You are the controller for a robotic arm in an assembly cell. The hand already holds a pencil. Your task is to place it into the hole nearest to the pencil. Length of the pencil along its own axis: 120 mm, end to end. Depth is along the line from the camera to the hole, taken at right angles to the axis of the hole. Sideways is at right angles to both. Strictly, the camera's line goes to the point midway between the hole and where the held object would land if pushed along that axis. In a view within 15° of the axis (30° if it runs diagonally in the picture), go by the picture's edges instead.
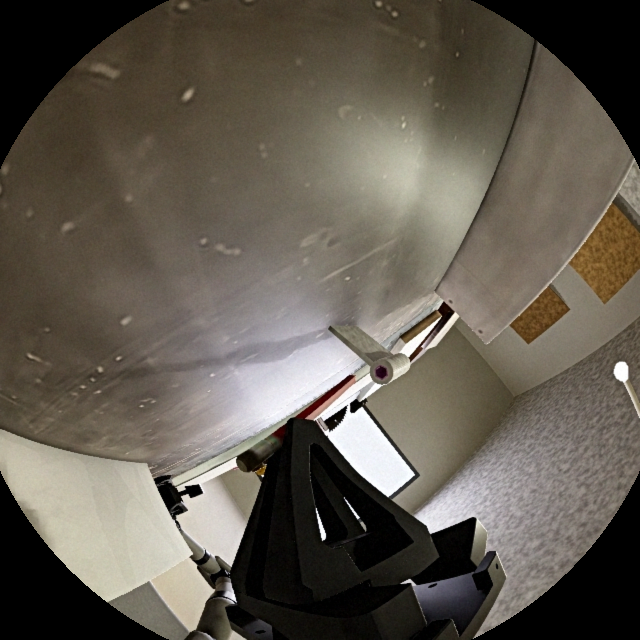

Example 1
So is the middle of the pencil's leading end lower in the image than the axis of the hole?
no
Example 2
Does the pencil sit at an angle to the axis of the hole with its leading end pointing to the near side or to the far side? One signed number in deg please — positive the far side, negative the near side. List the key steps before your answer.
Leading end at (355, 375)
50 mm back along its center line: (325, 400)
If it were straight, that would be at (316, 389)
The difference has a component of 4.0 px to the near side
At about 1.31 px/mm, that's 4.0 / 1.31 = 3.1 mm
Its back end leans asin(3.1 / 50) = 4° that way, so its leading end points to the far side
Answer: 4
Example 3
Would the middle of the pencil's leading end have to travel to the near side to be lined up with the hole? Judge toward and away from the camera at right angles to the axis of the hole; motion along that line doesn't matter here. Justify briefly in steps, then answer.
Leading end at (355, 375), hole at (381, 372)
Gap along the axis ≈ 19.8 mm
Pushed straight in, it lands at (366, 371)
Its miss has a component of 13.3 px to the far side
Scale that way ≈ 1.1 px/mm
Offset = 13.3 / 1.1 = 12.1 mm
Answer: yes
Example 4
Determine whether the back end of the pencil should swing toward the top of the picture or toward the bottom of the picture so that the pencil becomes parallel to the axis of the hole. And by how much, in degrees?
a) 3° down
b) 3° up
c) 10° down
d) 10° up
d
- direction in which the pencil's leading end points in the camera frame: [0.47, -0.11, 0.87]
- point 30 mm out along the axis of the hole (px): (365, 379)
